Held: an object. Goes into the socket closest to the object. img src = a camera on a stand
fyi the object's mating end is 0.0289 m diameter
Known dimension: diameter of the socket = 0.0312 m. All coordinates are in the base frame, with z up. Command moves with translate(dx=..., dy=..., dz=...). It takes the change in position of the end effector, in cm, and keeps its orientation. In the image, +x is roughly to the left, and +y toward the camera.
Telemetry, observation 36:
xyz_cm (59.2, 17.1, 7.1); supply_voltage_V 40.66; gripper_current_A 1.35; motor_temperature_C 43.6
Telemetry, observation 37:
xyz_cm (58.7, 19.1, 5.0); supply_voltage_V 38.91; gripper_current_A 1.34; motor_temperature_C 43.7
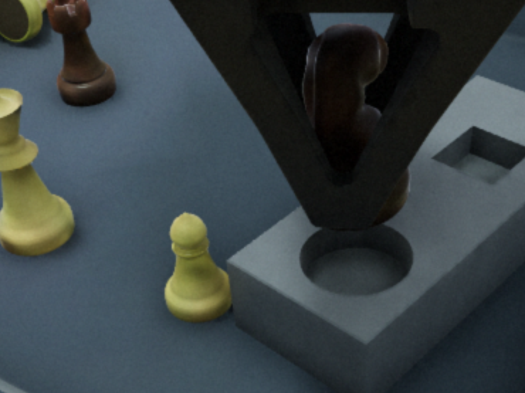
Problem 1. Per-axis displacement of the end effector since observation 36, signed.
(-0.5, 2.0, -2.1)
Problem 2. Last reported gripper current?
1.34 A
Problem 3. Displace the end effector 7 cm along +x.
translate(dx=7.0, dy=0.0, dz=0.0)
